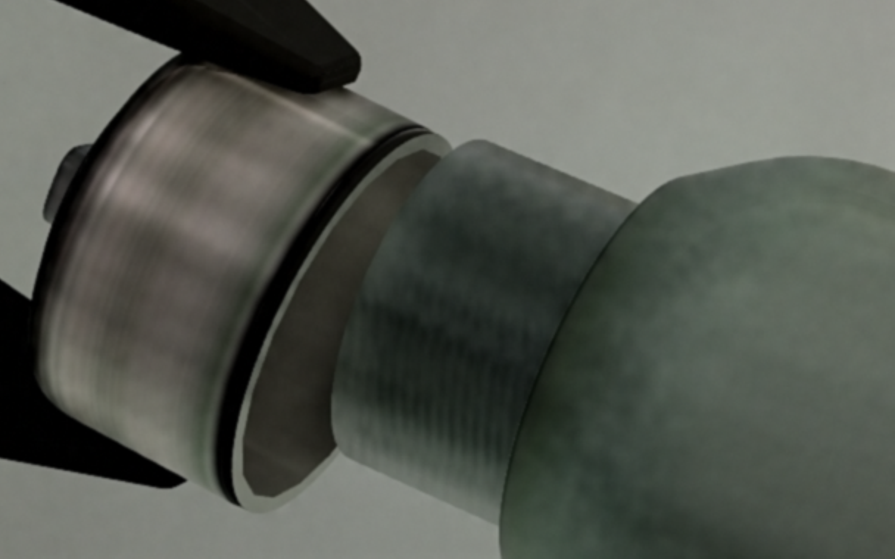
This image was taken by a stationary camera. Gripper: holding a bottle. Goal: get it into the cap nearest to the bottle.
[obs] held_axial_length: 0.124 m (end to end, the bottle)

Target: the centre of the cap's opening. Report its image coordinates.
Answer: (347, 324)
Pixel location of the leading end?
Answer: (421, 300)
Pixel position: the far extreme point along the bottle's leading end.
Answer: (471, 327)
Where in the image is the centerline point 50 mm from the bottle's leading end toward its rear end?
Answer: (790, 461)
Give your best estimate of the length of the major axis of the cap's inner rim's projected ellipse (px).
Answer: 384 px
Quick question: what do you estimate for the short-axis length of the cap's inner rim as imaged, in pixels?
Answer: 119 px
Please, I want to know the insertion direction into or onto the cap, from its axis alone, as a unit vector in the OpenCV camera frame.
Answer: [-0.84, -0.43, 0.32]
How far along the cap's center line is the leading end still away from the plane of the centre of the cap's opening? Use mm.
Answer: 6.9 mm
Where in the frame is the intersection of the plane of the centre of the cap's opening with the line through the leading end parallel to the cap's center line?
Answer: (372, 275)
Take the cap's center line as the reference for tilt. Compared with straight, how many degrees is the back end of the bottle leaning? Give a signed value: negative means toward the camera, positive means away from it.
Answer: -3°
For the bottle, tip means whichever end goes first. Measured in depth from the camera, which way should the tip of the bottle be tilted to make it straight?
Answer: Toward the camera
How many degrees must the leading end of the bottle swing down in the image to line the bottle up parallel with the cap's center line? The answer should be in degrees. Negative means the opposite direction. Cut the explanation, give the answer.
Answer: -3
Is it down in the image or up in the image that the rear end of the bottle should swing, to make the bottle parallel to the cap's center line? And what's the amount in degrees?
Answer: Down, 3°
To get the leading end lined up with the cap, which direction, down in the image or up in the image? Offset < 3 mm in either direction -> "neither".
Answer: Down
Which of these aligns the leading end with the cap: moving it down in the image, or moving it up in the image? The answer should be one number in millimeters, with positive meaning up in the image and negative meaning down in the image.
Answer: -6.6
